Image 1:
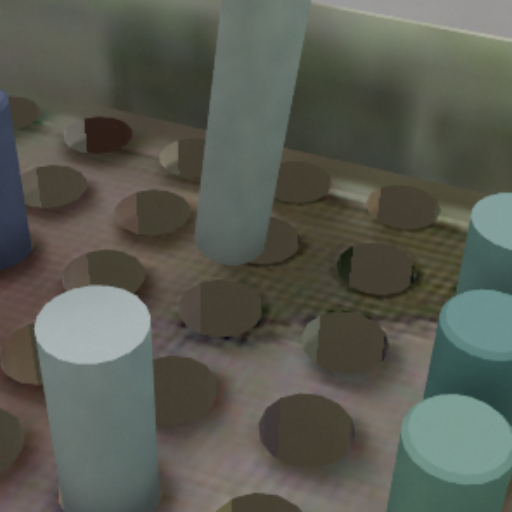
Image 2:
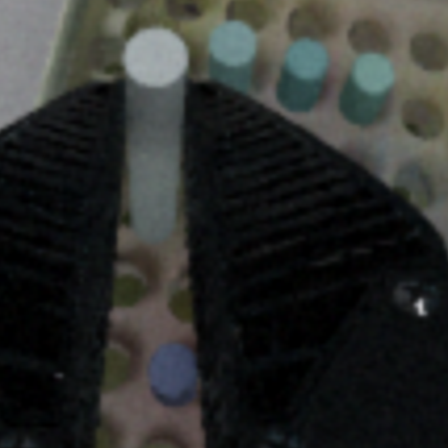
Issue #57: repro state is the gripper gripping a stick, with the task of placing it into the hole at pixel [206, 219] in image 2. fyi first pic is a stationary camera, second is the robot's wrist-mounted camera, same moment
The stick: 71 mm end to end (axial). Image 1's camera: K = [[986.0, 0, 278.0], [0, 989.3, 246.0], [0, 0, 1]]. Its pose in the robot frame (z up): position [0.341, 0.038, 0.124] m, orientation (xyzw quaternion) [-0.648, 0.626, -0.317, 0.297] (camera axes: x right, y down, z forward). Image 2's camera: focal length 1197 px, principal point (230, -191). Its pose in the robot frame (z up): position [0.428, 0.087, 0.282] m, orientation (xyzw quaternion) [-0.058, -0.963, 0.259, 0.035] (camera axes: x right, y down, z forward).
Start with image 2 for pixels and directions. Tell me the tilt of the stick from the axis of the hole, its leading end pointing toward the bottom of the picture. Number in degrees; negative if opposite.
6
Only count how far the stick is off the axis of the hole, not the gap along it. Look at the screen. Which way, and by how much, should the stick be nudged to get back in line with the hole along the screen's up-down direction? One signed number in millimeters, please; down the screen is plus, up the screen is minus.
-0.9 mm
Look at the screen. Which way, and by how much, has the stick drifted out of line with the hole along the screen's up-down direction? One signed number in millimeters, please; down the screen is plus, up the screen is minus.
+0.9 mm
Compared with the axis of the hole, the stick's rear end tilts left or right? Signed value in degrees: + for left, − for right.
-1
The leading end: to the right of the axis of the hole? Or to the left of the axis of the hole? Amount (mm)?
Left, 9.6 mm
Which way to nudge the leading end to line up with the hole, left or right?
Right
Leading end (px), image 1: (229, 243)
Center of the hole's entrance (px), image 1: (220, 307)
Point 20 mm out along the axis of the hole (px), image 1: (221, 145)
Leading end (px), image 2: (153, 222)
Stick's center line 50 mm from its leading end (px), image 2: (154, 116)
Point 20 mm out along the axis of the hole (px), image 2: (208, 194)
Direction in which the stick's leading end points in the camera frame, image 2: [-0.06, 0.60, 0.80]
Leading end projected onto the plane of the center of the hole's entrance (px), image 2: (153, 223)
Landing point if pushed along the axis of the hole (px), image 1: (229, 249)
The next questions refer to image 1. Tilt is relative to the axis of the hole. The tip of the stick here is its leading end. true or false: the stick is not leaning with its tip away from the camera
false
